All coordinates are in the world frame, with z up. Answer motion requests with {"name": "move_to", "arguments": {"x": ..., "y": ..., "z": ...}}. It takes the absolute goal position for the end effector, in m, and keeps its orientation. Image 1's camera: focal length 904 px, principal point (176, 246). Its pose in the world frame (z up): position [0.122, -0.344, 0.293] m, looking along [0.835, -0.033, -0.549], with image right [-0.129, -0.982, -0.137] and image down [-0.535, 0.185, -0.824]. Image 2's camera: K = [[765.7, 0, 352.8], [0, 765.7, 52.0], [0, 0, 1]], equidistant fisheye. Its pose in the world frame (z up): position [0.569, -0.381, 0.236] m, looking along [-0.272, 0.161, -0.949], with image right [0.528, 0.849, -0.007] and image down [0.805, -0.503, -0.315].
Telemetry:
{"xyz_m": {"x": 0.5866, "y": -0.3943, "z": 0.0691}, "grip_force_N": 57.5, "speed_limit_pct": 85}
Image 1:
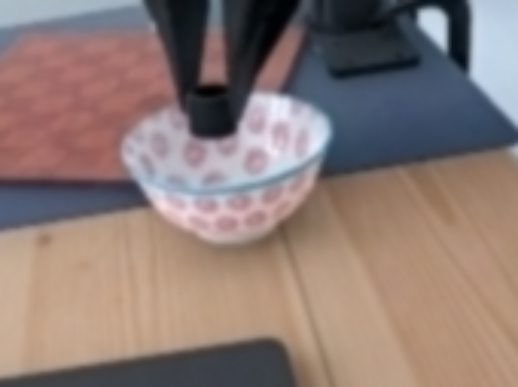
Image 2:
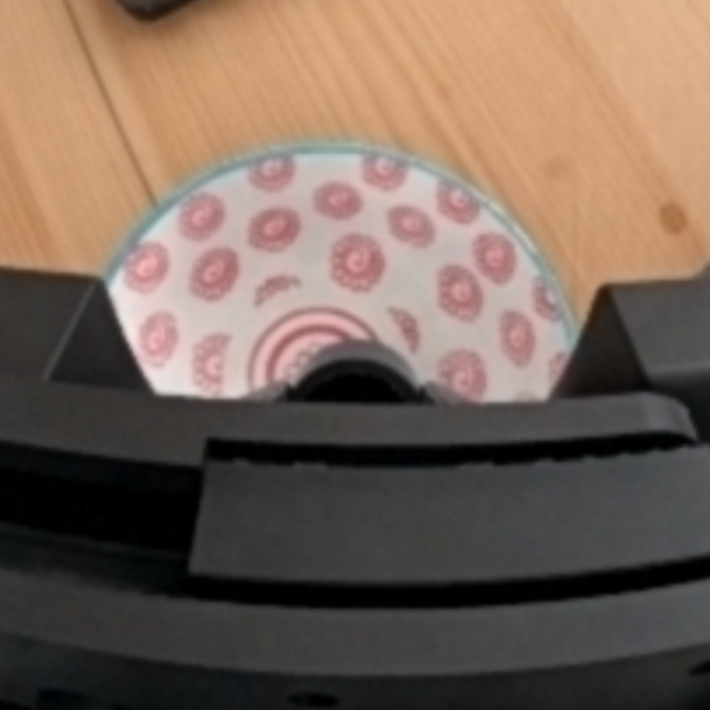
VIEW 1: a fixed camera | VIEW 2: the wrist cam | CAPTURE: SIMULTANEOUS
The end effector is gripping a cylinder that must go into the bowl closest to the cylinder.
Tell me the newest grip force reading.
57.5 N
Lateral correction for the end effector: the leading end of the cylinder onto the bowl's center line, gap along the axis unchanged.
{"name": "move_to", "arguments": {"x": 0.5823, "y": -0.4003, "z": 0.0691}}
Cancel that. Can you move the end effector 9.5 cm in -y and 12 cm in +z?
{"name": "move_to", "arguments": {"x": 0.5866, "y": -0.4893, "z": 0.1891}}
